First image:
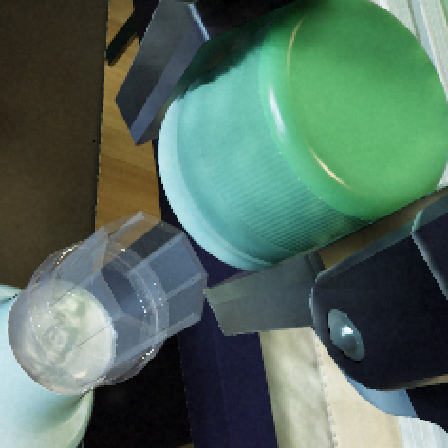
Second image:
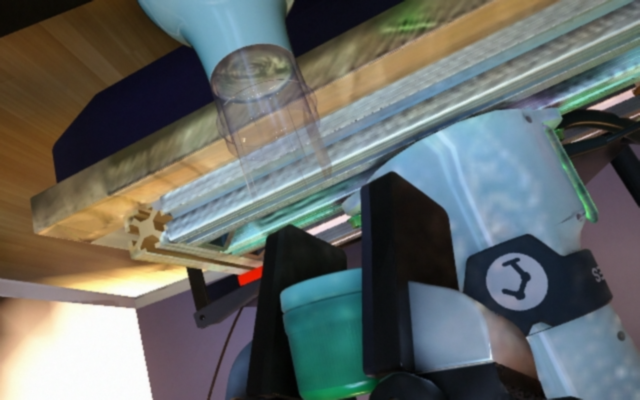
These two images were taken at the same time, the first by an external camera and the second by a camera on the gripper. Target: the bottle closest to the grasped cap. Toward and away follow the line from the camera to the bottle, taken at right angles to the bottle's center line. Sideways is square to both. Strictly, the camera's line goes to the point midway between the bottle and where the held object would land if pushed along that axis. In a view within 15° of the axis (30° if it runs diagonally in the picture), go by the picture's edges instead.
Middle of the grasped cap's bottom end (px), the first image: [246, 172]
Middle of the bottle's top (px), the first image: [152, 273]
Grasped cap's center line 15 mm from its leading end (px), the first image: [332, 121]
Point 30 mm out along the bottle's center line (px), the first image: [285, 179]
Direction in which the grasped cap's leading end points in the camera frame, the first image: [-0.40, 0.17, 0.90]
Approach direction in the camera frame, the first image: [-0.43, 0.29, 0.86]
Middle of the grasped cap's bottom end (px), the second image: [341, 281]
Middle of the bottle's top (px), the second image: [291, 184]
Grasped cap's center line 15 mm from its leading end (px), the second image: [357, 357]
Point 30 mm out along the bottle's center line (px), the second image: [335, 311]
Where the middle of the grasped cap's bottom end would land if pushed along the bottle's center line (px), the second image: [303, 176]
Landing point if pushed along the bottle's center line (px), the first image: [142, 251]

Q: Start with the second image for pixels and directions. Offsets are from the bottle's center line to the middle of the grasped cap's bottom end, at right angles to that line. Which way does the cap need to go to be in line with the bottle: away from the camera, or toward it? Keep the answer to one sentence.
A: It needs to go away from the camera.

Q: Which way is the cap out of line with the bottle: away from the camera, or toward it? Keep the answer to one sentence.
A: It is out of line toward the camera.

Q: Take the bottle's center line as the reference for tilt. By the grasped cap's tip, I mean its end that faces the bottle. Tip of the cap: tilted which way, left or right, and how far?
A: 8° to the right

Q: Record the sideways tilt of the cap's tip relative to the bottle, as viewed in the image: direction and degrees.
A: Right, 8°

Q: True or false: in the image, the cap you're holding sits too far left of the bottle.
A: False

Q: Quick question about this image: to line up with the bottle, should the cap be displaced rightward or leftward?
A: It should be displaced leftward.

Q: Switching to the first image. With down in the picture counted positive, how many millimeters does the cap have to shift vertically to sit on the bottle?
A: 3.5 mm

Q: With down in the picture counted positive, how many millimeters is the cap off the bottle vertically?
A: -3.5 mm
